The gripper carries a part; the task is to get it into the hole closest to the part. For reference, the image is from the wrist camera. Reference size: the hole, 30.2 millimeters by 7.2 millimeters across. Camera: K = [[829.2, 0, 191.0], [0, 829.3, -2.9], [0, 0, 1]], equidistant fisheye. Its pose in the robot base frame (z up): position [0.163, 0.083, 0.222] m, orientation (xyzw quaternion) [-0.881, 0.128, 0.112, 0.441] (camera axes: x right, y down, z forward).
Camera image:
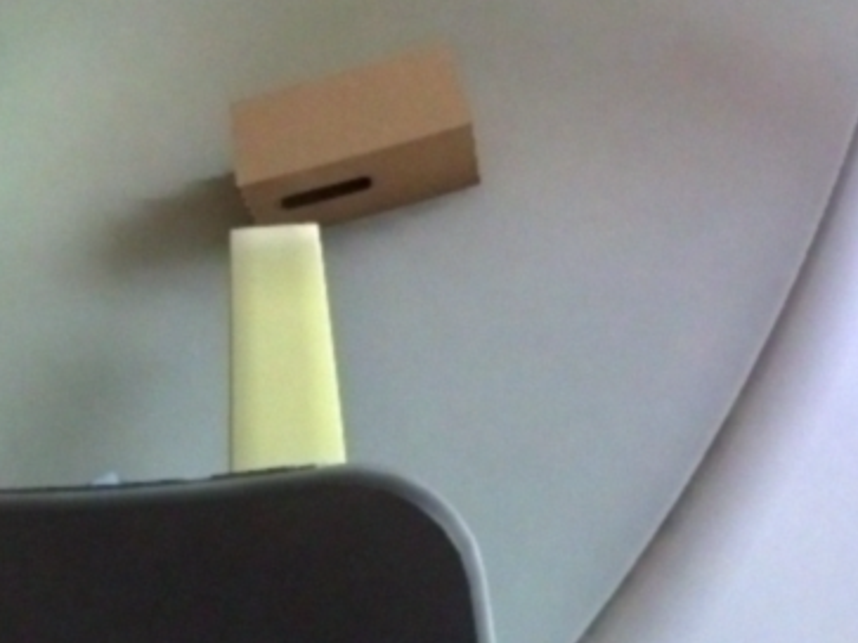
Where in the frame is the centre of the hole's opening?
[325, 193]
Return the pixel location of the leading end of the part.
[273, 230]
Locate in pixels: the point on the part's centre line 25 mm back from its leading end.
[277, 290]
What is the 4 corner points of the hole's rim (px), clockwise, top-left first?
[277, 198], [369, 174], [373, 187], [283, 211]
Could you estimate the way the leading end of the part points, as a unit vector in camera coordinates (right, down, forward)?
[0.03, -0.44, 0.90]
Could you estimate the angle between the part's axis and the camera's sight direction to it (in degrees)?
42
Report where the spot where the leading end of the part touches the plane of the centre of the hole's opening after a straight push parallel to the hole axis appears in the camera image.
[267, 180]
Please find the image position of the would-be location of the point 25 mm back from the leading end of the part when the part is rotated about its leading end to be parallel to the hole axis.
[282, 301]
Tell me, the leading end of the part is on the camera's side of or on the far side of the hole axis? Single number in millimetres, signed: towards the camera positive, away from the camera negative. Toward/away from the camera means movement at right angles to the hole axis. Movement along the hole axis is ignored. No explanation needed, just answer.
11.2
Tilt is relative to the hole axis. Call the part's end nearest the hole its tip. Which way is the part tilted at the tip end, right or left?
Right
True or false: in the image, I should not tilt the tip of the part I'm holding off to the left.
False
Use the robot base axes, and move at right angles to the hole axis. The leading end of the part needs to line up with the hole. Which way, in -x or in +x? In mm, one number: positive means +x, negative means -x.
16.0
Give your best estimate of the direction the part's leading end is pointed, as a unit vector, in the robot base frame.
[0.10, 0.97, -0.21]
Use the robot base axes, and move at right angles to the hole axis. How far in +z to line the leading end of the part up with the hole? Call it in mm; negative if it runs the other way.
-13.3
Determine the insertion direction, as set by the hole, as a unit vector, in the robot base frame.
[0.10, 1.00, 0.00]
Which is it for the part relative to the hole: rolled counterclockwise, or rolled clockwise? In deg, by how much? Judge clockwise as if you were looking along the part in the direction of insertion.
13 degrees clockwise
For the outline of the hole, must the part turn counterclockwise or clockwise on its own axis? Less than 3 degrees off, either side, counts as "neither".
counterclockwise
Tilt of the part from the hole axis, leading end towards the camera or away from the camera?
away
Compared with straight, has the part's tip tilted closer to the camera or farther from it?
Farther from the camera.
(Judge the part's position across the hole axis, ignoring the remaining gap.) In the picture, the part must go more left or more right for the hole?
More right
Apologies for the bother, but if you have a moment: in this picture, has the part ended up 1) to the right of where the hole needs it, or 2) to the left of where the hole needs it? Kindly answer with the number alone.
2
